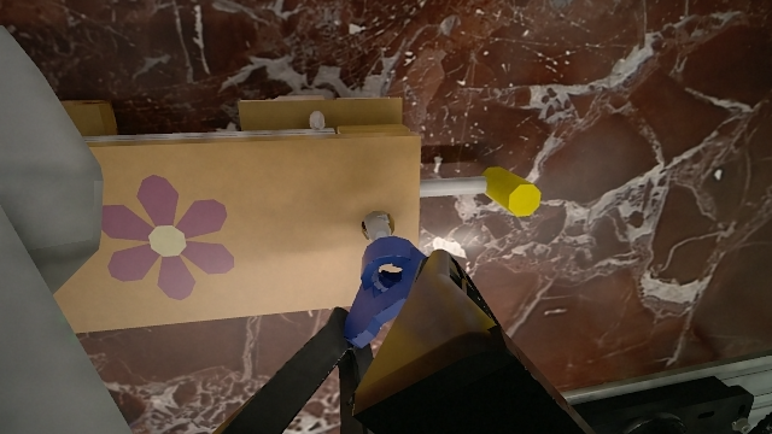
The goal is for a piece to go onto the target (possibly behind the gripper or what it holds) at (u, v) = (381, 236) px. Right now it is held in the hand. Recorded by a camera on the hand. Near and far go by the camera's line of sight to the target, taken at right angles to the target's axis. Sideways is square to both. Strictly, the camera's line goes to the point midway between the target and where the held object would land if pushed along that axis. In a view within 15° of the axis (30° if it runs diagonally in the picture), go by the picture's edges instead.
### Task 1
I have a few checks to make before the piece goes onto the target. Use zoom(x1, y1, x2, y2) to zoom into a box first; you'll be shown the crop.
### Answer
zoom(320, 220, 450, 350)
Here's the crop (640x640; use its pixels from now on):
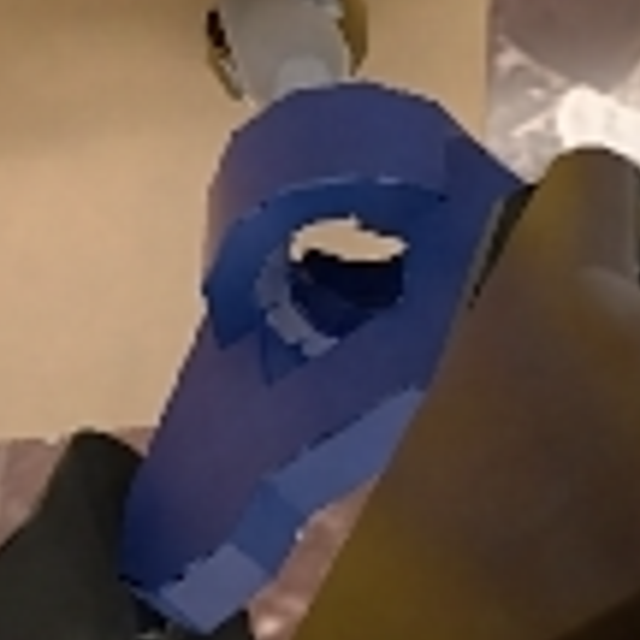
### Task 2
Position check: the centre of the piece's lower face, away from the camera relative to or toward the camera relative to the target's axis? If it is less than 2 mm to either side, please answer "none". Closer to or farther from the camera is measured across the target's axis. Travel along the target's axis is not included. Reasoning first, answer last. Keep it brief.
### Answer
Leading end at [351, 195], target at [302, 84]
Gap along the axis ≈ 11.9 mm
Pushed straight on, it lands at [325, 132]
Its miss has a component of 53.1 px away from the camera
Scale that way ≈ 11.19 px/mm
Offset = 53.1 / 11.19 = 4.7 mm
Answer: away
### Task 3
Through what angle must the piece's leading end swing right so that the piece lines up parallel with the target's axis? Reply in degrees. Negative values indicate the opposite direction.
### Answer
-12
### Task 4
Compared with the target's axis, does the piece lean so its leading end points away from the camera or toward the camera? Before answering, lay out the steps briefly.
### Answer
Leading end at [351, 195]
30 mm back along its center line: [360, 482]
If it were straight, that would be at [437, 406]
The difference has a component of 49.2 px away from the camera
At about 13.57 px/mm, that's 49.2 / 13.57 = 3.6 mm
Its rear end leans asin(3.6 / 30) = 7° that way, so its leading end points toward the camera
Answer: toward
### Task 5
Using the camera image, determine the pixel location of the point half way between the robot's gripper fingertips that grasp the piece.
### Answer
[396, 400]
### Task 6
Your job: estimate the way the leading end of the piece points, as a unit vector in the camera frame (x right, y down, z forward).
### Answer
[-0.01, -0.51, 0.86]
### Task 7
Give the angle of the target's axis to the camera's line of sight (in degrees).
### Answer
24
